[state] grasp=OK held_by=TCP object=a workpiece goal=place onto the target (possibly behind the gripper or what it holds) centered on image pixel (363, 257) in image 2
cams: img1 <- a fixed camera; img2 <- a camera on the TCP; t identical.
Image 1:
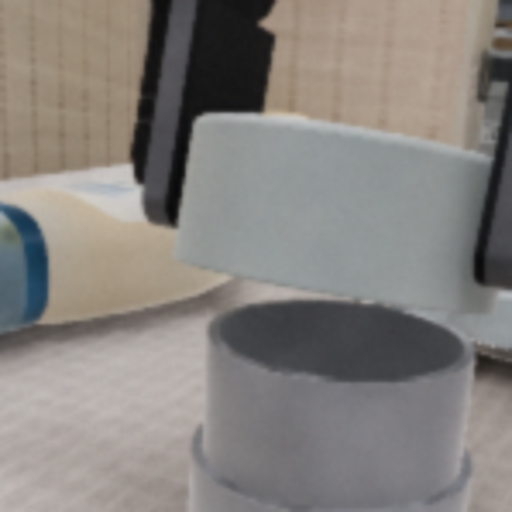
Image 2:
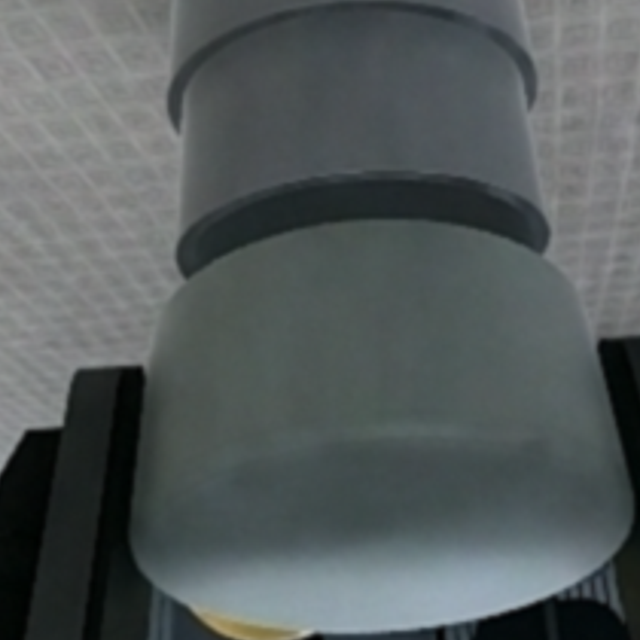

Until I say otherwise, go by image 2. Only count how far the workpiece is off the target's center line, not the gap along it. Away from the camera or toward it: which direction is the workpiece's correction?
Toward the camera.

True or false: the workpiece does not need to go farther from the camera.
True

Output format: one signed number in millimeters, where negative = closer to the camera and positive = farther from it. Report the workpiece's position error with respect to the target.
5

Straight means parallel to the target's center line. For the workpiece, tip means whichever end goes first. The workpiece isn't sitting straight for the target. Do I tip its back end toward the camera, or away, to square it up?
Away

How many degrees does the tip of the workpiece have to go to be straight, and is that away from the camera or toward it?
12°, toward the camera
